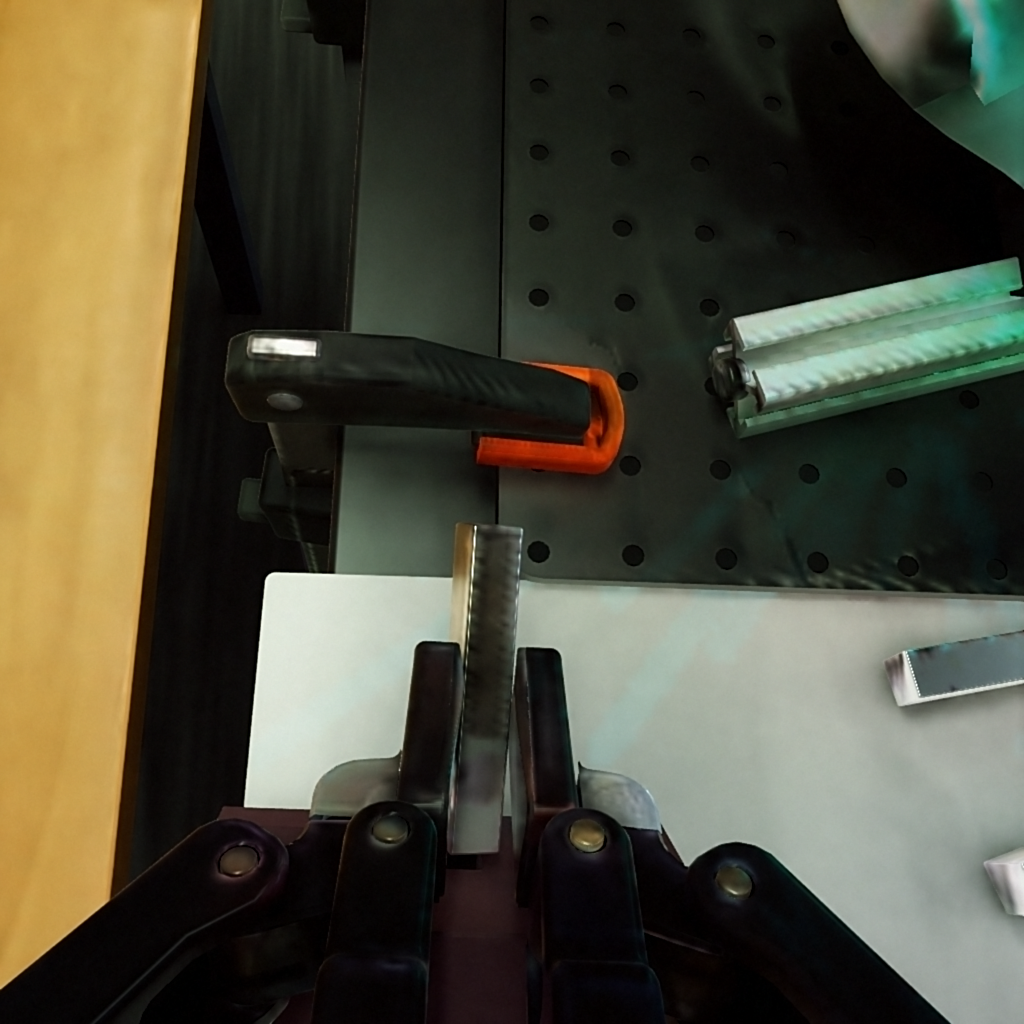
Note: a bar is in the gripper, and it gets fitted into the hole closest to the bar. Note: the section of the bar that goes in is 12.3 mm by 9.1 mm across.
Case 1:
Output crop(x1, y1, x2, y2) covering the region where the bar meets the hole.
crop(350, 590, 690, 930)
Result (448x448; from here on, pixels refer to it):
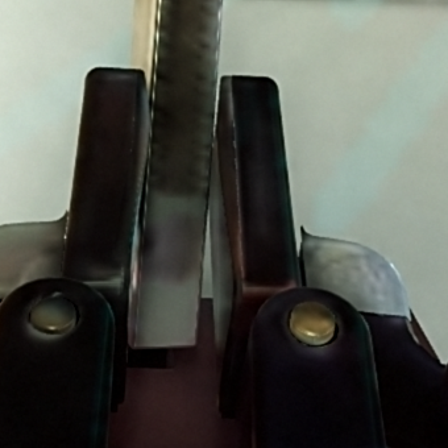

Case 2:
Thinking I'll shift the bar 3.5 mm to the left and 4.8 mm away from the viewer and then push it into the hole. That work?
Not yet. Swing the bar's back end 5° toward the viewer, pivoting on its leading end. Twist it 11° clockwise, as seen from its back end. Then make that move, and guide it straight in.

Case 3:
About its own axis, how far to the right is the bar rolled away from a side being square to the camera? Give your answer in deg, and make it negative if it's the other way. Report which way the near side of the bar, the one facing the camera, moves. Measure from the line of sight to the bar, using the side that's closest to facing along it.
+16

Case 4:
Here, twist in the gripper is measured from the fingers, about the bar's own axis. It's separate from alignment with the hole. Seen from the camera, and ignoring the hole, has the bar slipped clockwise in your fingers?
No

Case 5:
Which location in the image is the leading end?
(154, 336)

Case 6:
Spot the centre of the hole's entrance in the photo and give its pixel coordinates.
(128, 341)

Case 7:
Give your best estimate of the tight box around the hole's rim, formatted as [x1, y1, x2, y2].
[84, 316, 175, 368]

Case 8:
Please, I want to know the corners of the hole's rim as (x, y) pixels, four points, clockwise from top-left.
(84, 316), (168, 319), (175, 368), (84, 366)

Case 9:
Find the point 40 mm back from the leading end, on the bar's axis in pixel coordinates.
(174, 41)

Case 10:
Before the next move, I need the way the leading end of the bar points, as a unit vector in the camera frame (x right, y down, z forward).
[-0.07, 1.00, 0.02]

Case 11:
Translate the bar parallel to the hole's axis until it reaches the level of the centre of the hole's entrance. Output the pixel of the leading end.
(152, 359)

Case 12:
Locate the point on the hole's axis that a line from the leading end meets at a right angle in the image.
(130, 319)

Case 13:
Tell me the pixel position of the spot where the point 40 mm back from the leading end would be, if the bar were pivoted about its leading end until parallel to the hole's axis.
(175, 46)
